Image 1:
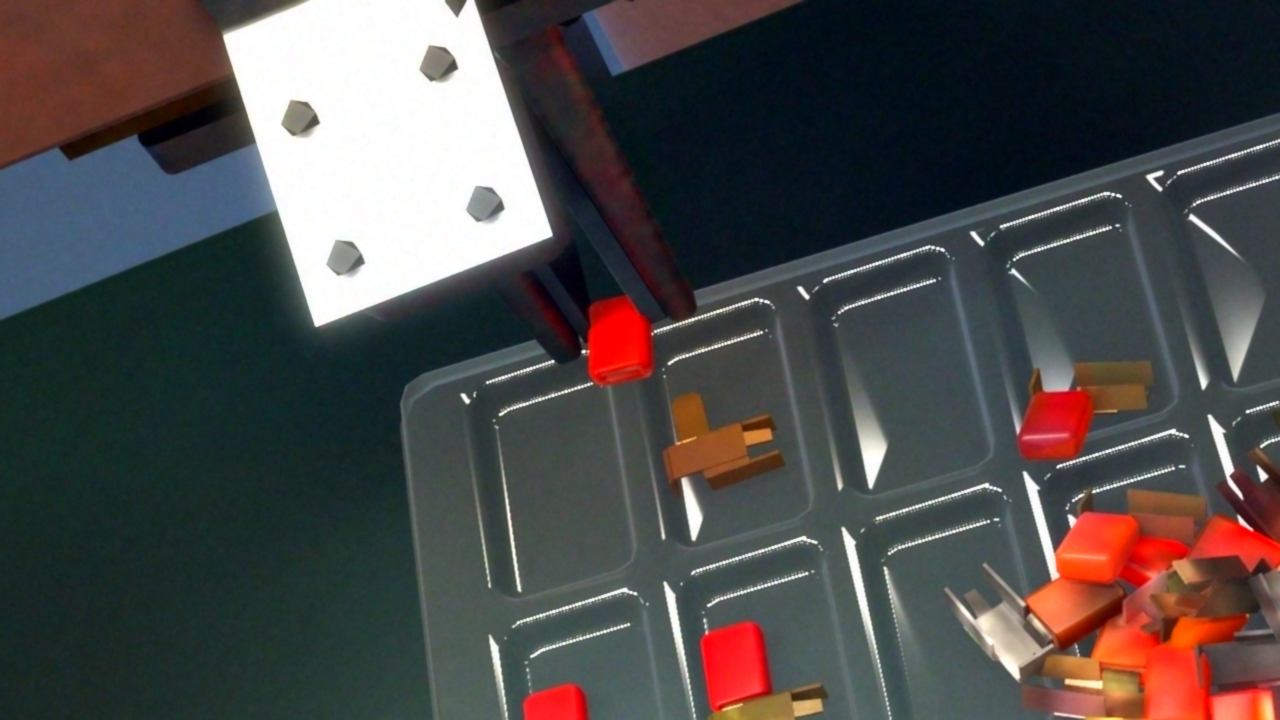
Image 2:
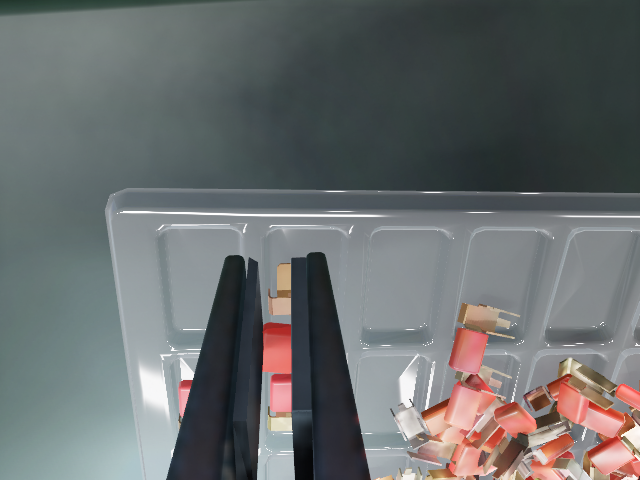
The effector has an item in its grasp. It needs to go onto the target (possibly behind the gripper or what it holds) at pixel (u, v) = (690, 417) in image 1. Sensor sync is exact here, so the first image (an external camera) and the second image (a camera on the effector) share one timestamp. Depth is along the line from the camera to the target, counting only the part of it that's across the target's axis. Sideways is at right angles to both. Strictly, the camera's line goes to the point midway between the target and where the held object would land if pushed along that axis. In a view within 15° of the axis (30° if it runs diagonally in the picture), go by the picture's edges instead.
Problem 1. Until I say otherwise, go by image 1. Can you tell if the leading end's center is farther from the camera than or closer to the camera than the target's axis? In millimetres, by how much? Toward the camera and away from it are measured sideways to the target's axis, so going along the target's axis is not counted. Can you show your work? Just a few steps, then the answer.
Image 1: leading end at (625, 347), target at (690, 417)
Image 2: leading end at (278, 340), target at (285, 277)
Let g be the gap along the axis, d the offset away from image 1's camera, and s the offset to the right in image 1
s ≈ -2.5 mm
In image 1 it looks 12.3 mm out along the axis: 0.58 g + 0.81 d = 12.3
In image 2 it looks 13.9 mm out along the axis: 0.56 g - 0.8 d - 0.21 s = 13.9
Solving: g = 22.5 mm, d = -0.9 mm
Answer: closer, 0.9 mm
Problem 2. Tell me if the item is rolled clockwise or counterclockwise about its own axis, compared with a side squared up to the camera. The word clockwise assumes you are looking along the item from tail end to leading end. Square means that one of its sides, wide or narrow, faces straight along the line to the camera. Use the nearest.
clockwise
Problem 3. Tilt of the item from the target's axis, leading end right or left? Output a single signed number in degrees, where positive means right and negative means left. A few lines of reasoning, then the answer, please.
Leading end at (625, 347)
10 mm back along its center line: (600, 309)
If it were straight, that would be at (601, 307)
The difference has a component of 2.3 px left
At about 7.7 px/mm, that's 2.3 / 7.7 = 0.3 mm
Its tail end leans asin(0.3 / 10) = 2° that way, so its leading end points right
Answer: 2
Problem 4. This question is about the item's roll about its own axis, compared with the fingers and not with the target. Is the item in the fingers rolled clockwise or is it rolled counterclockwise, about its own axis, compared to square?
clockwise
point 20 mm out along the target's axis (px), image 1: (645, 342)
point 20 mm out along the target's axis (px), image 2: (287, 327)
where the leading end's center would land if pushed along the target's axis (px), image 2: (277, 282)
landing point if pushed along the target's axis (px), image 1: (677, 431)
